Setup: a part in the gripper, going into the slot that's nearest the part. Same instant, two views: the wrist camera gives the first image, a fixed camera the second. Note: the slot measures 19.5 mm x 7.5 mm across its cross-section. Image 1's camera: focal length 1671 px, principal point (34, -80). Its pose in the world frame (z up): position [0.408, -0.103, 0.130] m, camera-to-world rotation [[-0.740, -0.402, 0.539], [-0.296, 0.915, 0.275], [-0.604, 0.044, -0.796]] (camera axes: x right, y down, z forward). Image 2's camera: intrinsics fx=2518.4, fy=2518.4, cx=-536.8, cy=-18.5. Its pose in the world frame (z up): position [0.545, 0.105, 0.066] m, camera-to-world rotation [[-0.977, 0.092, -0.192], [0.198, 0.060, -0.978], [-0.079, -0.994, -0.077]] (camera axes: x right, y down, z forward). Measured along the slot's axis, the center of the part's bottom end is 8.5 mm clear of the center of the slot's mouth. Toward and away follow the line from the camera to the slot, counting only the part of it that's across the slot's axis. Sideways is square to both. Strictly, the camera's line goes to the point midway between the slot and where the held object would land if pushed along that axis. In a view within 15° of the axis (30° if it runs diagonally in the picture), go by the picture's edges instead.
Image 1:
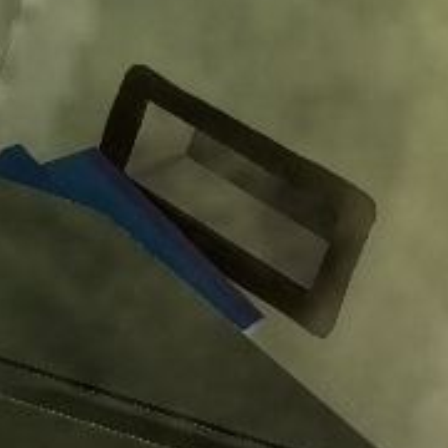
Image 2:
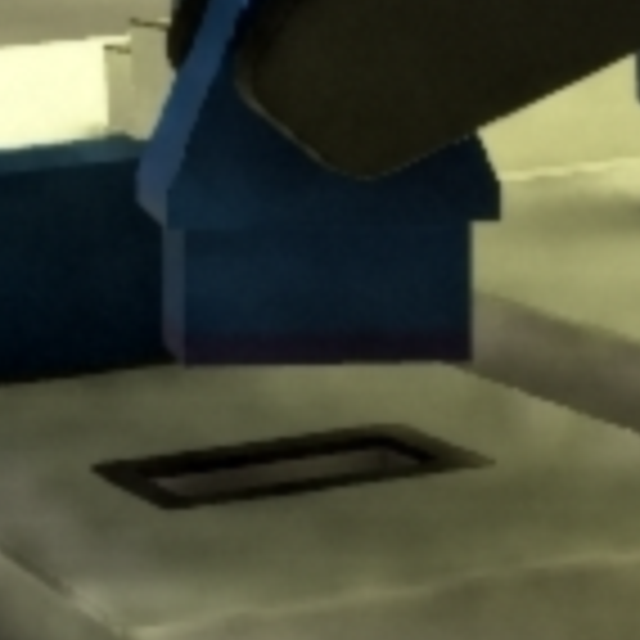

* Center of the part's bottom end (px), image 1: (155, 258)
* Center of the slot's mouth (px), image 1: (224, 194)
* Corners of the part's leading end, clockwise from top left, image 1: (94, 145), (265, 317), (219, 376), (54, 204)
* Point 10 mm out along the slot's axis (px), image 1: (155, 217)
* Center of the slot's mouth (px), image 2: (286, 464)
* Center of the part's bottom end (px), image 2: (314, 352)
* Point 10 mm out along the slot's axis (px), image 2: (278, 321)
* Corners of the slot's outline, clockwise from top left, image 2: (131, 469), (384, 433), (445, 459), (182, 497)
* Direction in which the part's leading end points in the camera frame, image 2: [0.04, 0.99, 0.09]
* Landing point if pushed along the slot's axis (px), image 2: (321, 477)
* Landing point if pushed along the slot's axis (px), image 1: (213, 236)

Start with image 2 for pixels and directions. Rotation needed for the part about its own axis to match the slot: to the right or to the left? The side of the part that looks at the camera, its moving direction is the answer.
Right

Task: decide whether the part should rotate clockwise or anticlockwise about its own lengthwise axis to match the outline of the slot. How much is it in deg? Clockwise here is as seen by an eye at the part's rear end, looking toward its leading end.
Anticlockwise, 15°

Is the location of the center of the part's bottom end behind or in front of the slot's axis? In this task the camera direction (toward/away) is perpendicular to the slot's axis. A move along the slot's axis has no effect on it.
In front

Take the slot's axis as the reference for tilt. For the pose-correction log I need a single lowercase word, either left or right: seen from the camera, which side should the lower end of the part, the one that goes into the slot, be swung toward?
right

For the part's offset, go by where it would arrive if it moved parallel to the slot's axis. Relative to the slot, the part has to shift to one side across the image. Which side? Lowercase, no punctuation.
left

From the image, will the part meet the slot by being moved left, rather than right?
Yes
